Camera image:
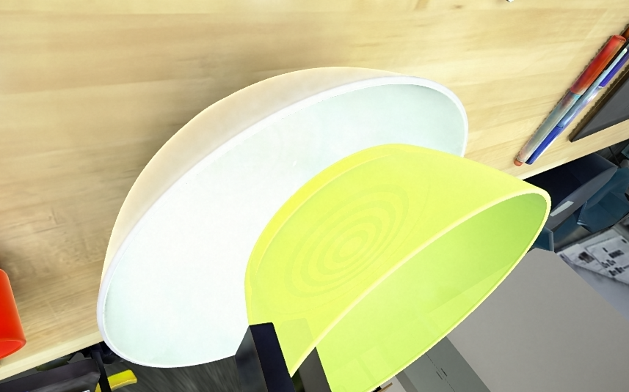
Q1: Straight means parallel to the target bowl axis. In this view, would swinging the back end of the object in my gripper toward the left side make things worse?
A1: No
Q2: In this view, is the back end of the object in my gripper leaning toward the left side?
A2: No
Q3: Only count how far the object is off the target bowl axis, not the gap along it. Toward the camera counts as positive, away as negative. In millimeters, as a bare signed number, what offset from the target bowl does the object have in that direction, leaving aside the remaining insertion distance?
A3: 11.9
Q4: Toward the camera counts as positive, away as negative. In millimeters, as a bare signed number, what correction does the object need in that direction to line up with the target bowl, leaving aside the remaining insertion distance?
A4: -11.9
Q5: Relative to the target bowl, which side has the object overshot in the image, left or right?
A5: Right
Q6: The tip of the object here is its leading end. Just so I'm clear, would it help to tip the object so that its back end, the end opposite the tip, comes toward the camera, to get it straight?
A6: No
